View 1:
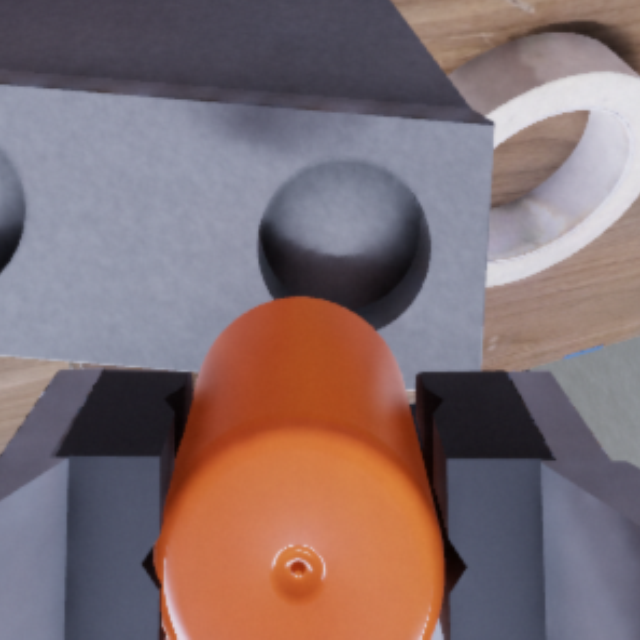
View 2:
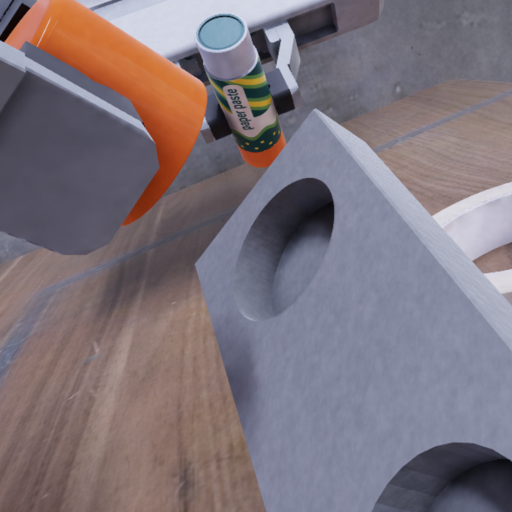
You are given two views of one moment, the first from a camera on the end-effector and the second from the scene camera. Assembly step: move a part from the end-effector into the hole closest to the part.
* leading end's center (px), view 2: (155, 150)
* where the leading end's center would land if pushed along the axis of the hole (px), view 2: (316, 236)
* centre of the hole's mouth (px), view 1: (344, 246)
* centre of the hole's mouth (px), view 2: (281, 246)
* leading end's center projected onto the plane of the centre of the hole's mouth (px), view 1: (298, 288)

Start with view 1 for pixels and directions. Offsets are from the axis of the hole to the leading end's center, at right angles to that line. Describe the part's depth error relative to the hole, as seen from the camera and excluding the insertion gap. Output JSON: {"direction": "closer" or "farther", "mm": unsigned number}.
{"direction": "farther", "mm": 6.3}

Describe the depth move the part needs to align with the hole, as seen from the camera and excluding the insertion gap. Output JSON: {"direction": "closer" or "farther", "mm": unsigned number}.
{"direction": "closer", "mm": 6.3}
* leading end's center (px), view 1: (300, 406)
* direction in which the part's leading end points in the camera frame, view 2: [0.67, 0.45, 0.60]
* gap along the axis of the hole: 34.5 mm
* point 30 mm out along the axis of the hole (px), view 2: (147, 179)

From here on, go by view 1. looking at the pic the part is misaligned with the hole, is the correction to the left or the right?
to the right

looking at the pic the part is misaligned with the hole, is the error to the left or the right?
to the left

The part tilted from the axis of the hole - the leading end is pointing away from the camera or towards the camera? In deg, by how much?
towards, 1°
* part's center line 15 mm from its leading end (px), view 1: (299, 497)
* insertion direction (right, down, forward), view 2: [0.68, 0.44, 0.58]

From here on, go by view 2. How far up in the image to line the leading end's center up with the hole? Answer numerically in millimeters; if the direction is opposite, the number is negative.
-4.8

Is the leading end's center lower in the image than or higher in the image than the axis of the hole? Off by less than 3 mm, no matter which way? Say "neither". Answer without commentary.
higher
